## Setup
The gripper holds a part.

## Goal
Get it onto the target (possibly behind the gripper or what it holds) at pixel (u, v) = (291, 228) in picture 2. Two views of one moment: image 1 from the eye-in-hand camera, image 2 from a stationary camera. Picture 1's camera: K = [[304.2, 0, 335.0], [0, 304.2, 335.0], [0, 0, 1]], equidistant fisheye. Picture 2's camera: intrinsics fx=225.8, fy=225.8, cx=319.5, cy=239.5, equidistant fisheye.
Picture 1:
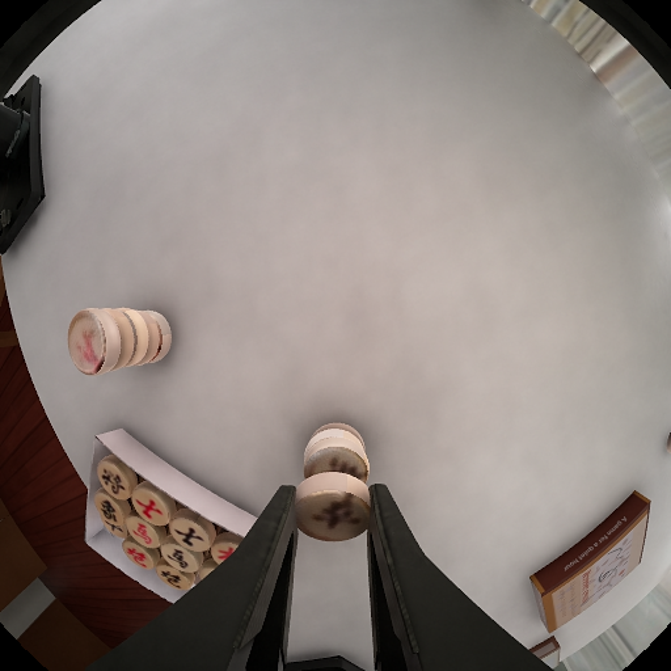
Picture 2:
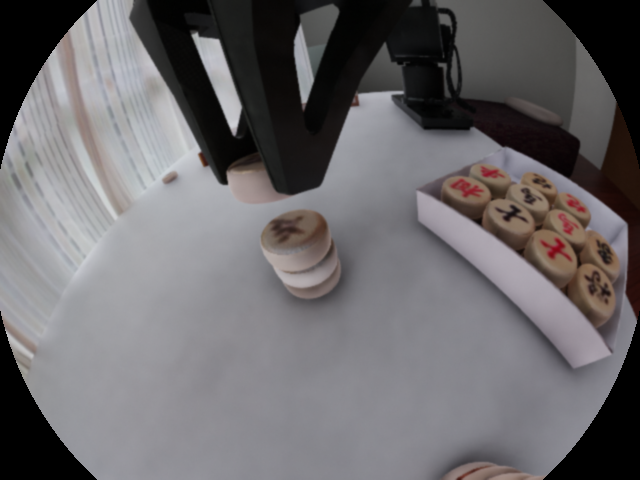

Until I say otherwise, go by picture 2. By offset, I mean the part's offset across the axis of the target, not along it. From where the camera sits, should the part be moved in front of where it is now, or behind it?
behind
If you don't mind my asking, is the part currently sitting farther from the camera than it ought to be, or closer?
closer
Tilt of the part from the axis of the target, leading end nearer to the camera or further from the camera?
nearer
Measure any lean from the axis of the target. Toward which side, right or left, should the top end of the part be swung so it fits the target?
left
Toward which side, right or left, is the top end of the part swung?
right
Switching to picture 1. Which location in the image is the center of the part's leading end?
(332, 498)
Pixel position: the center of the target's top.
(336, 475)
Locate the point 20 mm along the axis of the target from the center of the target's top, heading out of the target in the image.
(334, 504)
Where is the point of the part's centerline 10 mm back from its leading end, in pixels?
(332, 519)
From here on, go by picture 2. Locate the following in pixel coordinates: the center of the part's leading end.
(274, 186)
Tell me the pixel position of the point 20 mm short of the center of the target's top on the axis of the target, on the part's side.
(275, 181)
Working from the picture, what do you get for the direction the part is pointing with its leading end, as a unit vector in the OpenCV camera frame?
[0.12, 0.81, 0.58]
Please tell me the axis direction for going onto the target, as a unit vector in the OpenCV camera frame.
[0.19, 0.72, 0.67]
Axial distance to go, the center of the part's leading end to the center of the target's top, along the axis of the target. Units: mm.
18.9 mm
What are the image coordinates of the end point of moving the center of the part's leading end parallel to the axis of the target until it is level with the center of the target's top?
(290, 231)
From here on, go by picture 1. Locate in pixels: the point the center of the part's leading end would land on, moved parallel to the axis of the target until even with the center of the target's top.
(334, 471)
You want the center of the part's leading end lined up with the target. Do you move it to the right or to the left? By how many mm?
0.7 mm right
